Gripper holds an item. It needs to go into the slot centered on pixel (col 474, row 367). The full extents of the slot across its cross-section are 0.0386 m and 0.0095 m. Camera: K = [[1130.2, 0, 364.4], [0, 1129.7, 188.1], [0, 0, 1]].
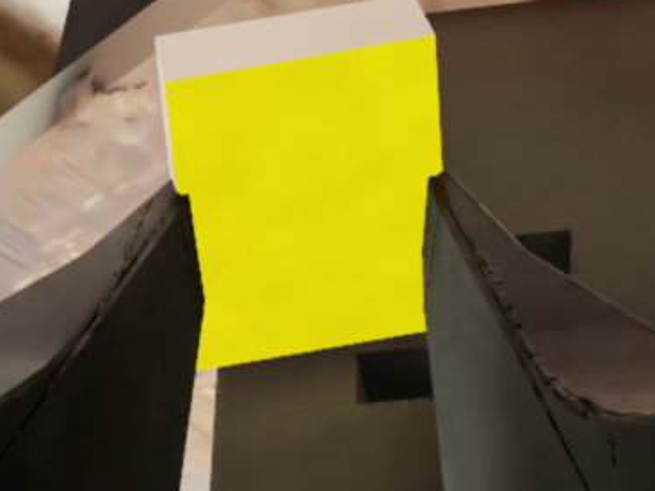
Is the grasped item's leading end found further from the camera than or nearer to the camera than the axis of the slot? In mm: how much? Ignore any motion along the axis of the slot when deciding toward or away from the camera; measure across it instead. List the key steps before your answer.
Leading end at [319, 325], slot at [474, 367]
Gap along the axis ≈ 21.1 mm
Pushed straight in, it lands at [340, 396]
Its miss has a component of 3.1 px nearer to the camera
Scale that way ≈ 5.43 px/mm
Offset = 3.1 / 5.43 = 0.6 mm
=> nearer, 0.6 mm

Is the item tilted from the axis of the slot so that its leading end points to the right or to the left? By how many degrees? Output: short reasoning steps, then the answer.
Leading end at [319, 325]
50 mm back along its center line: [328, 45]
If it were straight, that would be at [249, 84]
The difference has a component of 82.9 px to the right
At about 8.69 px/mm, that's 82.9 / 8.69 = 9.5 mm
Its tail end leans asin(9.5 / 50) = 11° that way, so its leading end points to the left
=> left, 11 degrees

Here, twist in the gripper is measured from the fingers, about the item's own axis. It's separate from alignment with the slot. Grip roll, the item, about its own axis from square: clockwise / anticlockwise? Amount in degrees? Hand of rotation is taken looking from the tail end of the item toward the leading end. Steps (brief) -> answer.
Across its leading end, its midline runs from [191, 347] to [441, 304]
Square in the fingers, that would run from [190, 322] to [447, 328]
So it's rolled about 14° anticlockwise
=> anticlockwise, 14 degrees

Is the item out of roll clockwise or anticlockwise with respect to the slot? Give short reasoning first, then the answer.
Across its leading end, its midline runs from [191, 347] to [441, 304]
Matched to the slot, that would run from [190, 324] to [447, 326]
So it's rolled about 13° anticlockwise
=> anticlockwise

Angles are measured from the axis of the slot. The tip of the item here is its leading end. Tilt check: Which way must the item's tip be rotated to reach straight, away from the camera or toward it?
The tip must be rotated 6° away from the camera.

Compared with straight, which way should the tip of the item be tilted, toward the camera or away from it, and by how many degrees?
Away from the camera, 6°

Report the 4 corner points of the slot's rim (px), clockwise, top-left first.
[355, 353], [590, 330], [599, 382], [356, 404]

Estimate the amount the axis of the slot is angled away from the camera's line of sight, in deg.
31 degrees
